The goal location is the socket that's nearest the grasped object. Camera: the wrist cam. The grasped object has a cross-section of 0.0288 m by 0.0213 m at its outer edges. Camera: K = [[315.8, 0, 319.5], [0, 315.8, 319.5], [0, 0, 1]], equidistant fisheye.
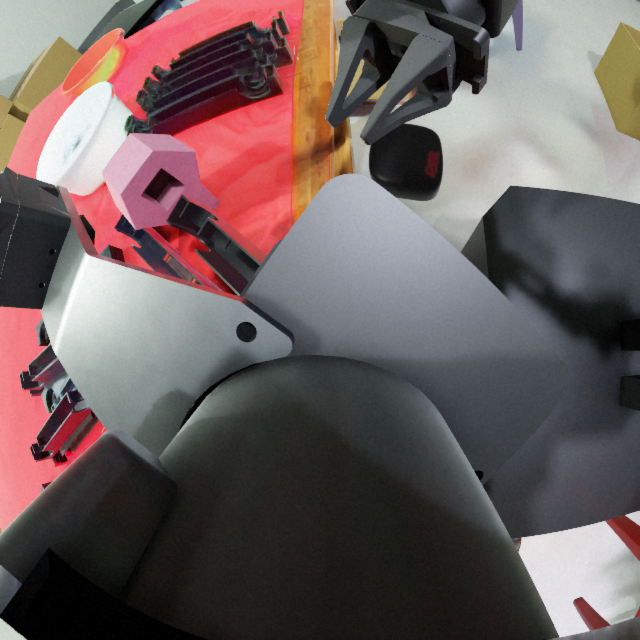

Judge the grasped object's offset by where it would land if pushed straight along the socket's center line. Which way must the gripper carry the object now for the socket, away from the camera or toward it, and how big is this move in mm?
Toward the camera, 2 mm.

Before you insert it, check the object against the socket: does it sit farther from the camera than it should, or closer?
Farther

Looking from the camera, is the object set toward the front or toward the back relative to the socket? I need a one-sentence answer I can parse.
It is set toward the back.

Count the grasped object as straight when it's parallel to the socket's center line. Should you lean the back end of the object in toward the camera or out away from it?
away

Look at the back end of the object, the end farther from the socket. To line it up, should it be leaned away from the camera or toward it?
Away

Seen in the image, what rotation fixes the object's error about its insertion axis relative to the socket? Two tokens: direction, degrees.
clockwise 8

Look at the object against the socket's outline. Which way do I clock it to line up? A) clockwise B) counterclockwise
A
